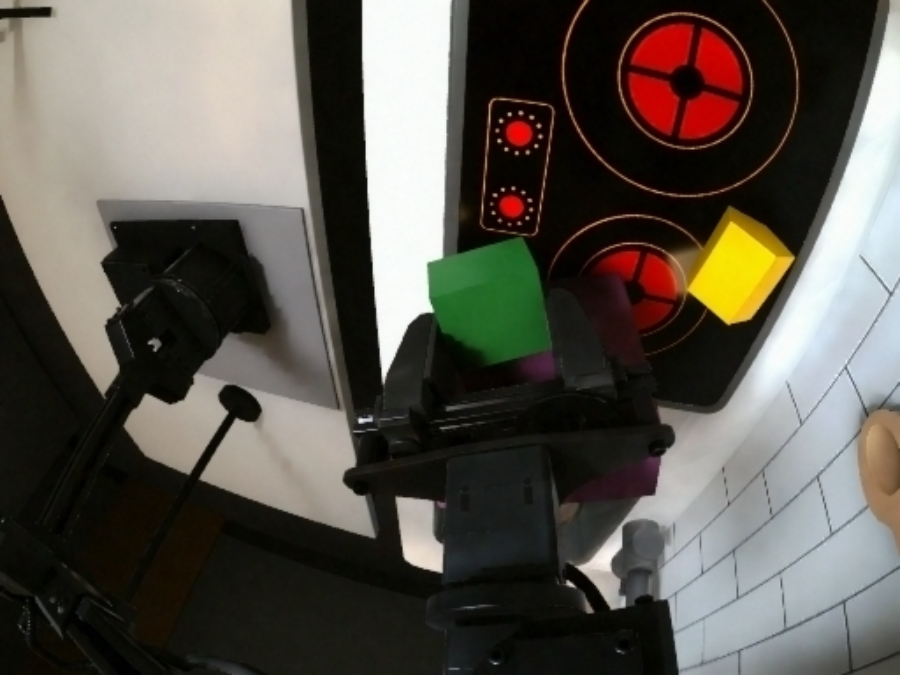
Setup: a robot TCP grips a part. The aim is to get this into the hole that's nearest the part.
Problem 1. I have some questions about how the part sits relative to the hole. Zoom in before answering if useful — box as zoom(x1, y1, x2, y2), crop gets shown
zoom(340, 200, 620, 480)
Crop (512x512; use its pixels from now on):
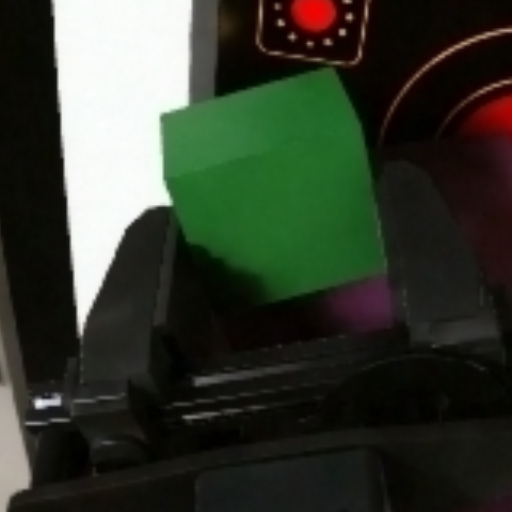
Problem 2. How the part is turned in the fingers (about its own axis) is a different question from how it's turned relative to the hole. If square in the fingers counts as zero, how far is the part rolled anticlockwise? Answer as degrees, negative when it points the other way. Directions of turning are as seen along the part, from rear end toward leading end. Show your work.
Across its leading end, its midline runs from x=210, y=279 to x=375, y=234
Square in the fingers, that would run from x=210, y=272 to x=376, y=241
So it's rolled about 7° anticlockwise
Answer: 7
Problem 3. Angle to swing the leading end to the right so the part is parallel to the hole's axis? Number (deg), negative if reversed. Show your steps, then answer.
Leading end at x=292, y=257
30 mm back along its center line: x=261, y=145
If it were straight, that would be at x=264, y=144
The difference has a component of 3.2 px to the left
At about 4.93 px/mm, that's 3.2 / 4.93 = 0.6 mm
Its rear end leans asin(0.6 / 30) = 1° that way, so its leading end points to the right
Answer: -1
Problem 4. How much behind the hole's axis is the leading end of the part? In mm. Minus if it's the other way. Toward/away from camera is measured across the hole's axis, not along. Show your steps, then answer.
Leading end at x=292, y=257, hole at x=306, y=352
Gap along the axis ≈ 10.8 mm
Pushed straight in, it lands at x=301, y=292
Its miss has a component of 59.0 px away from the viewer
Scale that way ≈ 3.08 px/mm
Offset = 59.0 / 3.08 = 19.2 mm
Answer: 19.2
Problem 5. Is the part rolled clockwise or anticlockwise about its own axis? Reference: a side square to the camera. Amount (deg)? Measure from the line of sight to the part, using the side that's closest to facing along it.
Clockwise, 1°
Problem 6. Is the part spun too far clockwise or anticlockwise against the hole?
anticlockwise
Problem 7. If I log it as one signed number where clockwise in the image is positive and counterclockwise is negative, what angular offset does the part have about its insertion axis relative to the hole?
-12°
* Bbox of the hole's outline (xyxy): [201, 293, 408, 414]
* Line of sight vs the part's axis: 51°
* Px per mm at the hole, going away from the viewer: 3.3
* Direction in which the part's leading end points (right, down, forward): [0.28, 0.75, 0.60]
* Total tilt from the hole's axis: 1°
